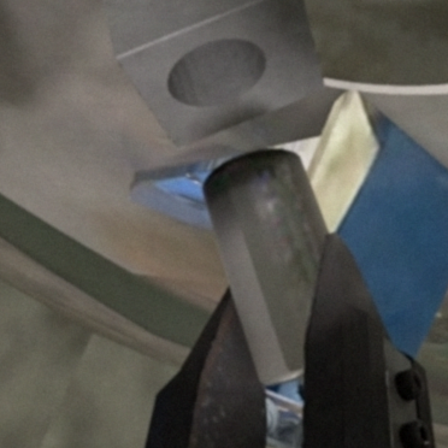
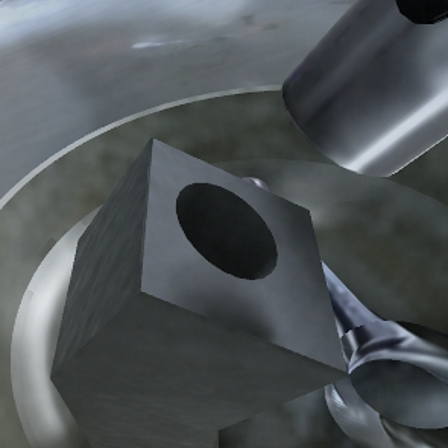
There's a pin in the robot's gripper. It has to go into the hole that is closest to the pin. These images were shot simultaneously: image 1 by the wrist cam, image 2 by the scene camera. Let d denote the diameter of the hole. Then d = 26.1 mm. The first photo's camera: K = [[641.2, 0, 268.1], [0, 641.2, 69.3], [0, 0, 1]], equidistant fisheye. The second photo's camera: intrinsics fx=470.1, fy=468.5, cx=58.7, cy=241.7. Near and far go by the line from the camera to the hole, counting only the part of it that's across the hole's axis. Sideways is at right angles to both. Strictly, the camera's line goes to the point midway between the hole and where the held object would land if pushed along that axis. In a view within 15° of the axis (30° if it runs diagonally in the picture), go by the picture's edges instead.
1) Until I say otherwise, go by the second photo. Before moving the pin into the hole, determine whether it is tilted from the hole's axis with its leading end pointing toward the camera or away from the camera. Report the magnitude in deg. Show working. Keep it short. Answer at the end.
If it were straight, the pin would be seen about 71° from end-on
It's seen about 67° from end-on
Its rear end leans 71 - 67 = 4° toward the camera, so its leading end points away from the camera
Answer: away, 4 degrees
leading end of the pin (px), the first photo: x=251, y=173
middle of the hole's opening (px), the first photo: x=217, y=74
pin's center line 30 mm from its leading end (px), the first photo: x=292, y=294
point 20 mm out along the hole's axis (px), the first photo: x=239, y=137
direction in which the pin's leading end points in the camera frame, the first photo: [-0.30, -0.79, 0.54]
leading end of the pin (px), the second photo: x=336, y=125
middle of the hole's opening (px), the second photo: x=227, y=228
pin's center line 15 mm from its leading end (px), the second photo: x=417, y=53
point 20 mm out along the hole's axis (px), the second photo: x=294, y=167
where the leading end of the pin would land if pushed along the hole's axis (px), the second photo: x=226, y=226
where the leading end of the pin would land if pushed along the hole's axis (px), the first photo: x=216, y=74
